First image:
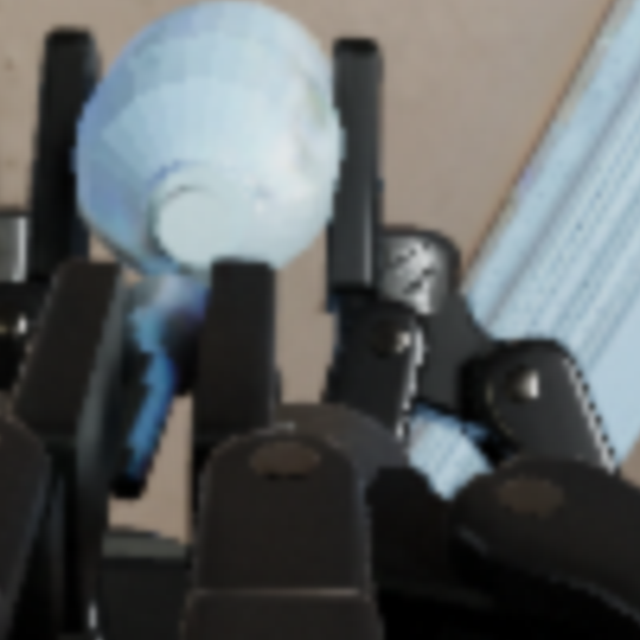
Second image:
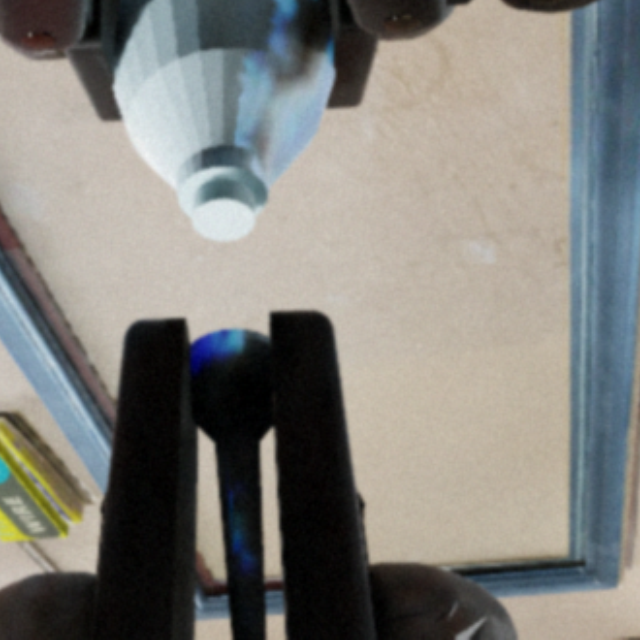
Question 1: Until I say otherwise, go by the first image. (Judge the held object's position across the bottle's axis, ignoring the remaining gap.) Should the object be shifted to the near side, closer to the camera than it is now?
Yes

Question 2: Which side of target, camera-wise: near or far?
Far.

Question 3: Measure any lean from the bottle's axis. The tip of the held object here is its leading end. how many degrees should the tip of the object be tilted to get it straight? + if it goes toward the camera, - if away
-7°

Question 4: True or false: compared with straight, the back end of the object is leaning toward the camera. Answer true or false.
false

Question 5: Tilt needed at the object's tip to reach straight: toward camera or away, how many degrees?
Away, 7°
